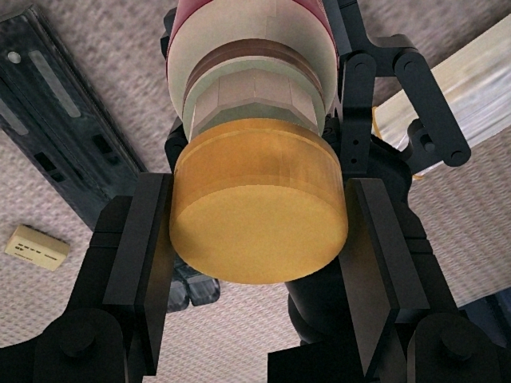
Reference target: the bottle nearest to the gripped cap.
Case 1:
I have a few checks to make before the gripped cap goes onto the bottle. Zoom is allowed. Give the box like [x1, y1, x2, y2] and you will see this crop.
[160, 70, 390, 300]
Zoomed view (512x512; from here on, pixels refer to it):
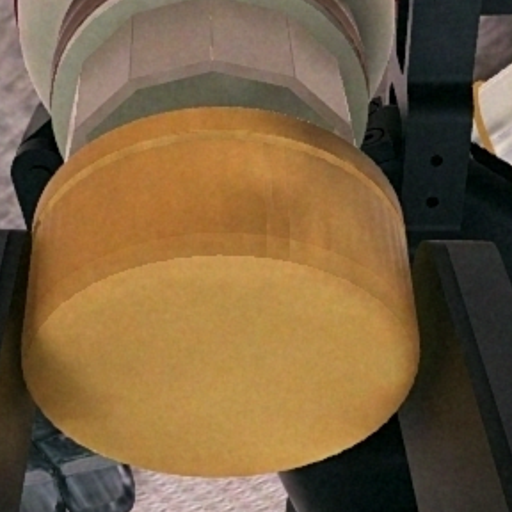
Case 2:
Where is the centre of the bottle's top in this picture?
(212, 189)
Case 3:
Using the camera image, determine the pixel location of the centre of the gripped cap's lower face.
(218, 246)
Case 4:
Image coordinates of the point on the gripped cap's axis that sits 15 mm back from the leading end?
(220, 358)
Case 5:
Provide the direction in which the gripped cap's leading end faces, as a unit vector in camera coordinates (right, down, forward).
[-0.01, -0.76, 0.65]
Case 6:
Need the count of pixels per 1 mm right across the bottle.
8.9
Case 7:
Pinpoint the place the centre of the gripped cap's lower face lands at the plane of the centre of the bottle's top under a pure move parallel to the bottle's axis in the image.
(216, 200)
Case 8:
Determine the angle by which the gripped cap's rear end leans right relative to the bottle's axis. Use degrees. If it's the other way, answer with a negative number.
-1
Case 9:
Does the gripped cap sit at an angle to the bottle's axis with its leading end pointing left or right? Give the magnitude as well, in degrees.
Right, 1°
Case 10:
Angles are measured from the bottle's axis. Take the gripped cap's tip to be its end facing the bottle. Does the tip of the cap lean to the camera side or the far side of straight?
It leans to the camera side, by 7°.
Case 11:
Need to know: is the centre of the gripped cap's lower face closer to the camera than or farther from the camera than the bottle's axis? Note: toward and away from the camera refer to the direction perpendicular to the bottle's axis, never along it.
Farther
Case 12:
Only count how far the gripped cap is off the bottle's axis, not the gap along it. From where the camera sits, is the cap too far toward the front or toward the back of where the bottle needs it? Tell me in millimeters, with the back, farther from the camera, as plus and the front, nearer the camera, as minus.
+1.6 mm
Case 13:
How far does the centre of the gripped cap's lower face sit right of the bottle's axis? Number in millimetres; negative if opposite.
0.4
